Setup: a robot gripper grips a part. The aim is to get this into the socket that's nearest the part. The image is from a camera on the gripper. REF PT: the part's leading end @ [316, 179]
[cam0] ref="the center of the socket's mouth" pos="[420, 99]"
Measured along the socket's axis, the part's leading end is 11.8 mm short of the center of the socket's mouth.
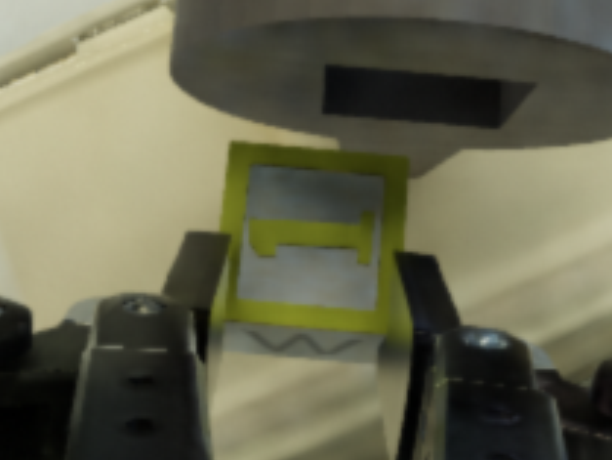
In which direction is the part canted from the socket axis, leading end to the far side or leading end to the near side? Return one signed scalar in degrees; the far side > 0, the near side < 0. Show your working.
If it were straight, the part would be seen about 81° from end-on
It's seen about 71° from end-on
Its tail end leans 81 - 71 = 10° to the near side, so its leading end points to the far side
=> +10
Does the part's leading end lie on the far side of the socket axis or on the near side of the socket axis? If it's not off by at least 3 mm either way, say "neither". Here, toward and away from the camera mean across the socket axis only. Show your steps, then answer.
Leading end at [316, 179], socket at [420, 99]
Gap along the axis ≈ 11.8 mm
Pushed straight in, it lands at [321, 112]
Its miss has a component of 19.9 px to the far side
Scale that way ≈ 1.36 px/mm
Offset = 19.9 / 1.36 = 14.6 mm
=> Far side
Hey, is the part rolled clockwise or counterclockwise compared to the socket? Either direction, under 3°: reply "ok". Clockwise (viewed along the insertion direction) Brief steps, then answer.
Across its leading end, its midline runs from [233, 171] to [399, 186]
Matched to the socket, that would run from [233, 172] to [399, 186]
So it's rolled about 1° clockwise
=> ok
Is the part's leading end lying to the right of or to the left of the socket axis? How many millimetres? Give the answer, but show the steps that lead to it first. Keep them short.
Leading end at [316, 179], socket at [420, 99]
Gap along the axis ≈ 11.8 mm
Pushed straight in, it lands at [321, 112]
Its miss has a component of 98.1 px left
Scale that way ≈ 5.96 px/mm
Offset = 98.1 / 5.96 = 16.5 mm
=> Left, 16.5 mm
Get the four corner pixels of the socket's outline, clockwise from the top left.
[324, 64], [538, 83], [498, 129], [321, 114]
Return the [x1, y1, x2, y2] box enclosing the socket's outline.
[321, 64, 538, 129]
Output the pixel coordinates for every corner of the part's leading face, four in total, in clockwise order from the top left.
[229, 140], [409, 156], [390, 212], [236, 198]
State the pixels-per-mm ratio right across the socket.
6.2
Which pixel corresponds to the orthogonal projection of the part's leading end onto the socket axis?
[416, 172]
